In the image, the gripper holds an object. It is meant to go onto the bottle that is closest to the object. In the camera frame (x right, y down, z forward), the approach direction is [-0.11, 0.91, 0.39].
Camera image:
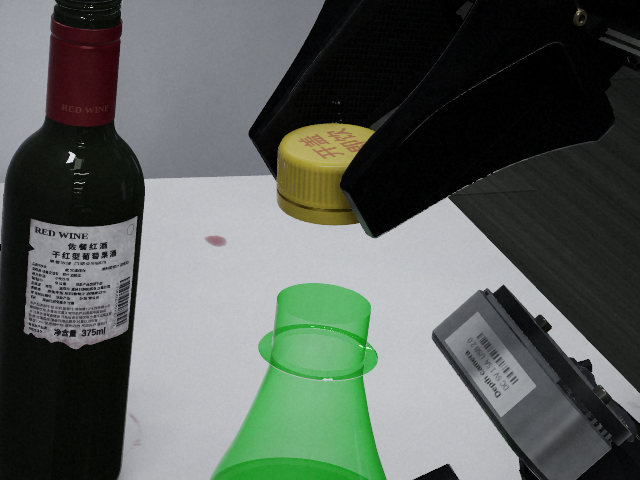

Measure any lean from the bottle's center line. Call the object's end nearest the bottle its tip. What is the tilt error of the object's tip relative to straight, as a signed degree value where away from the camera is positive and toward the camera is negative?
+4°
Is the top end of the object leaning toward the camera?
Yes
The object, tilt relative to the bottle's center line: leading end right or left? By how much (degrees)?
right, 5°
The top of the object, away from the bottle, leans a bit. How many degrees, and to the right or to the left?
5° to the left
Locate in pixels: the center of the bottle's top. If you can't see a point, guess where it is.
[324, 303]
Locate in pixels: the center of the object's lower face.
[333, 200]
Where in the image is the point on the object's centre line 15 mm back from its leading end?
[334, 149]
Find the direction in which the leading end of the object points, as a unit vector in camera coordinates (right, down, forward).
[-0.01, 0.90, 0.44]
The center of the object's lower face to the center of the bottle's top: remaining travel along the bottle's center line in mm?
30.2 mm
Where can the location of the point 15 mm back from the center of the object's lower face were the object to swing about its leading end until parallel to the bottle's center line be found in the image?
[339, 148]
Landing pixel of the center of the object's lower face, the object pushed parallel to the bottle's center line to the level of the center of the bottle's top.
[321, 302]
